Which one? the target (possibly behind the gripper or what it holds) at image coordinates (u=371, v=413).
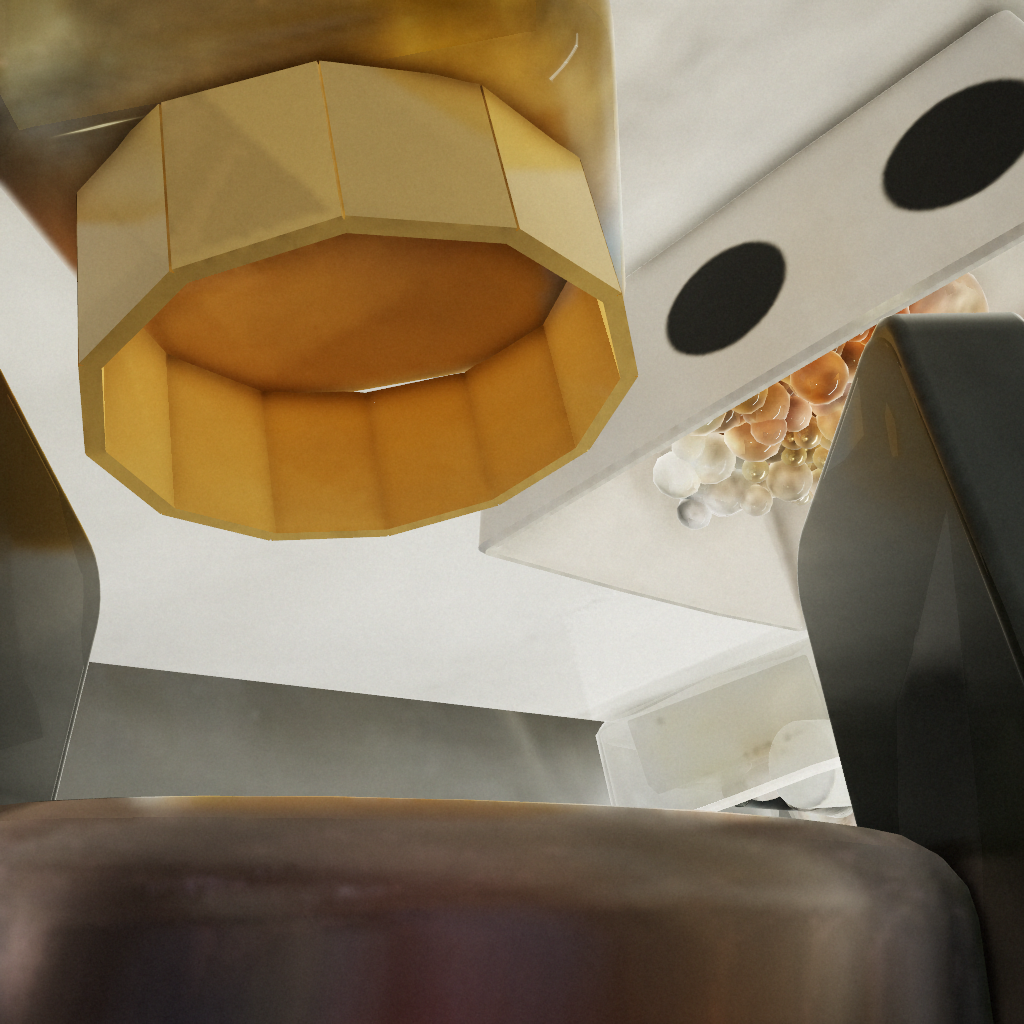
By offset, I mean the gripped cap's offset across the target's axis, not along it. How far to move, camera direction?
11 mm away from the camera.

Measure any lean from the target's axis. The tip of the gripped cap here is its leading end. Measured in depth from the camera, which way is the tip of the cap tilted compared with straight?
Toward the camera

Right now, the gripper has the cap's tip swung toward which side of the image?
Right

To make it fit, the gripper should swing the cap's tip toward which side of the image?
Left

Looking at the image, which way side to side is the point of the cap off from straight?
Right
